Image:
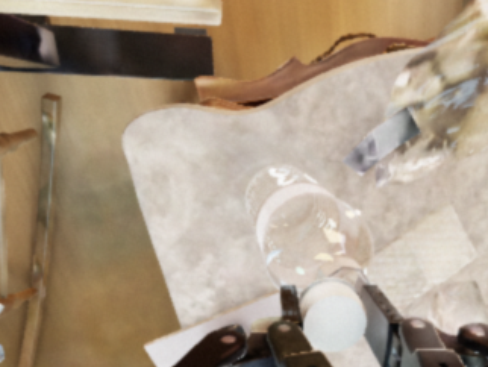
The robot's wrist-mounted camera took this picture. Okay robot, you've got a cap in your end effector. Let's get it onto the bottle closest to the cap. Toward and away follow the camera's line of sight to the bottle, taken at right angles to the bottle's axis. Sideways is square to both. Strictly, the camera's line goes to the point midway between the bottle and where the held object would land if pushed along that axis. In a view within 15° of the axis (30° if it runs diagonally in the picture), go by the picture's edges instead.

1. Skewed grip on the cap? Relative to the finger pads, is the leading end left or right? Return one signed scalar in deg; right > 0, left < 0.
0
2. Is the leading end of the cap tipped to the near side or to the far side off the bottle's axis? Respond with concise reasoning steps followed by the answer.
If it were straight, the cap would be seen about 34° from end-on
It's seen about 28° from end-on
Its tail end leans 34 - 28 = 6° to the near side, so its leading end points to the far side
So: far side
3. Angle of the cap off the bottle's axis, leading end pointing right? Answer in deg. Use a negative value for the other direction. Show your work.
Leading end at (328, 308)
10 mm back along its center line: (332, 318)
If it were straight, that would be at (335, 319)
The difference has a component of 1.6 px left
At about 2.3 px/mm, that's 1.6 / 2.3 = 0.7 mm
Its tail end leans asin(0.7 / 10) = 4° that way, so its leading end points right
So: 4
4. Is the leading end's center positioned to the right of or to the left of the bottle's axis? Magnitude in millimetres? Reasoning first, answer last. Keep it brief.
Leading end at (328, 308), bottle at (345, 289)
Gap along the axis ≈ 5.1 mm
Pushed straight on, it lands at (325, 303)
Its miss has a component of 24.1 px left
Scale that way ≈ 2.13 px/mm
Offset = 24.1 / 2.13 = 11.3 mm
So: left, 11.3 mm
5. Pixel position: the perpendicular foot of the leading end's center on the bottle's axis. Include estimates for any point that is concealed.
(349, 294)
